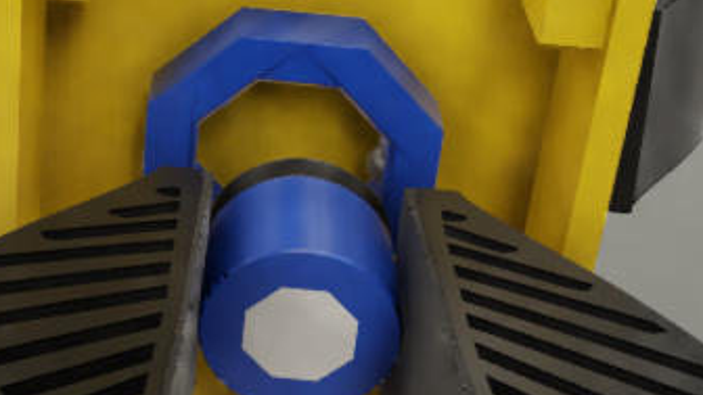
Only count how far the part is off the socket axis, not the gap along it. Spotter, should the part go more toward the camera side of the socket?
Yes
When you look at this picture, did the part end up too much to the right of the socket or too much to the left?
right
